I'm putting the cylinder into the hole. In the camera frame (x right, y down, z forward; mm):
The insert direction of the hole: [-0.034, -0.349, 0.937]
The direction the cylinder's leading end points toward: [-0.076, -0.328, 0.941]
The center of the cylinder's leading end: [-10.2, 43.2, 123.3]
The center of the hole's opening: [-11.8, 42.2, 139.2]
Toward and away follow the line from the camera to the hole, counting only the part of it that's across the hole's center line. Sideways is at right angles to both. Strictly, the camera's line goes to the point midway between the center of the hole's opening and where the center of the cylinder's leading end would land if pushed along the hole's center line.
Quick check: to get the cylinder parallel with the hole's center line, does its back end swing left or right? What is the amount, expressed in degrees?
Left, 2 degrees

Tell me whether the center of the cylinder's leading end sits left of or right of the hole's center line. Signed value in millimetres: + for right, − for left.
0.7

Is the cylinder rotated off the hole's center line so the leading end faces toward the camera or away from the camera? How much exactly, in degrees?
Away, 1 degree

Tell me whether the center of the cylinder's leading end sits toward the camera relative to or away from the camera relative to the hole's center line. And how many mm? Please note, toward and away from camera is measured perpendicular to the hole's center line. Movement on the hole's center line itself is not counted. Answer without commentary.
Toward, 4.7 mm
